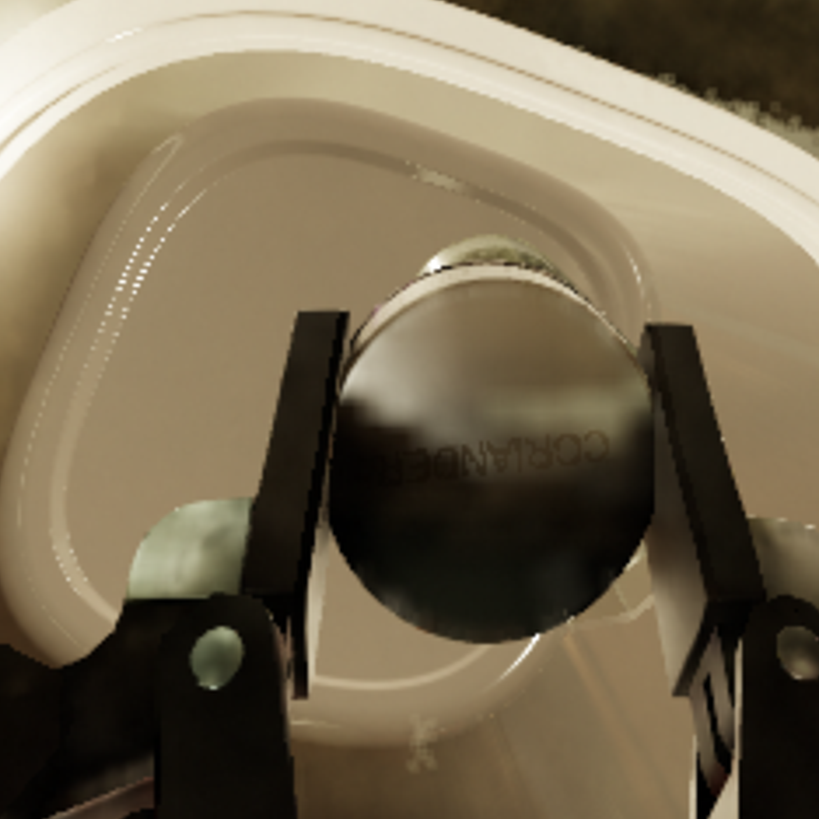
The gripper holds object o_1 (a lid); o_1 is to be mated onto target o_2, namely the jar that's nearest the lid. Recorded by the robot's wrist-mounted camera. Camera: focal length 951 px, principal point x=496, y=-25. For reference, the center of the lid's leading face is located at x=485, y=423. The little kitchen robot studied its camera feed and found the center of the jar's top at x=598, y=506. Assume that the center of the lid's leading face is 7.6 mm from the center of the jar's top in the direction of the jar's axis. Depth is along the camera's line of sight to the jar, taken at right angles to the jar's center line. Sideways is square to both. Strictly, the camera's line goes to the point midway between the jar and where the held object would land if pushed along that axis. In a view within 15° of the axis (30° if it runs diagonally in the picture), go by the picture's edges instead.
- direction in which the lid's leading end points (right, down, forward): [-0.08, 0.17, 0.98]
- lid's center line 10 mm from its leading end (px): x=490, y=445
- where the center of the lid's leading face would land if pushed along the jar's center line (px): x=474, y=400
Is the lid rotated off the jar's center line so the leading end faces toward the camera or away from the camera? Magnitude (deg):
away, 12.2 deg
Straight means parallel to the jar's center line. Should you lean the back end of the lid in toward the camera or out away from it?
away
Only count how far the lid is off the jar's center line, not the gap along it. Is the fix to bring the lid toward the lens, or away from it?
Away from the lens, 25.0 mm.
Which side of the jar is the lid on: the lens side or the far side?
the lens side
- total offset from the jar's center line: 26.5 mm
